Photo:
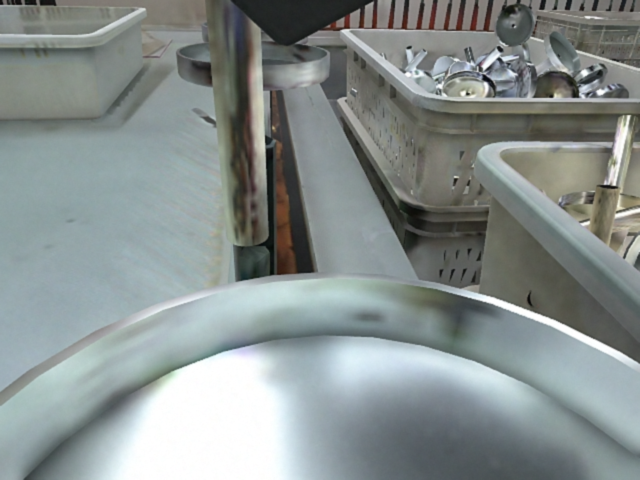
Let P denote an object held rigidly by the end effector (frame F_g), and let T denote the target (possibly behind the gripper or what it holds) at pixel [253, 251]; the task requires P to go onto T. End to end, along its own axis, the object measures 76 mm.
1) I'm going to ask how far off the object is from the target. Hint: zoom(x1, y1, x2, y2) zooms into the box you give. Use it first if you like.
zoom(160, 140, 310, 290)
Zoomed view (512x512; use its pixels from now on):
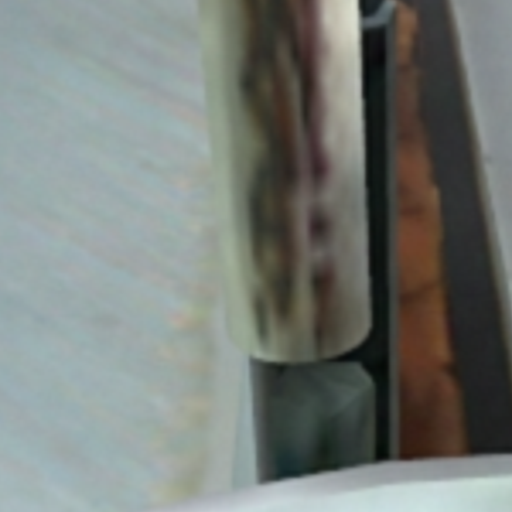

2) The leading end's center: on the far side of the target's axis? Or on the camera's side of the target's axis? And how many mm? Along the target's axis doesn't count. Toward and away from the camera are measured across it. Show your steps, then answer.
Leading end at x=299, y=325, target at x=320, y=379
Gap along the axis ≈ 0.9 mm
Pushed straight on, it lands at x=299, y=335
Its miss has a component of 45.5 px away from the camera
Scale that way ≈ 5.84 px/mm
Offset = 45.5 / 5.84 = 7.8 mm
=> 7.8 mm to the far side

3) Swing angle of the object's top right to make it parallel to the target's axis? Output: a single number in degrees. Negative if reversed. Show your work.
Leading end at x=299, y=325
20 mm back along its center line: x=285, y=111
If it were straight, that would be at x=288, y=108
The difference has a component of 2.9 px left
At about 12.53 px/mm, that's 2.9 / 12.53 = 0.2 mm
Its top leans asin(0.2 / 20) = 1° that way, so its leading end points right
=> 1

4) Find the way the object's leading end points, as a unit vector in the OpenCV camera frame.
[-0.02, 0.86, 0.52]
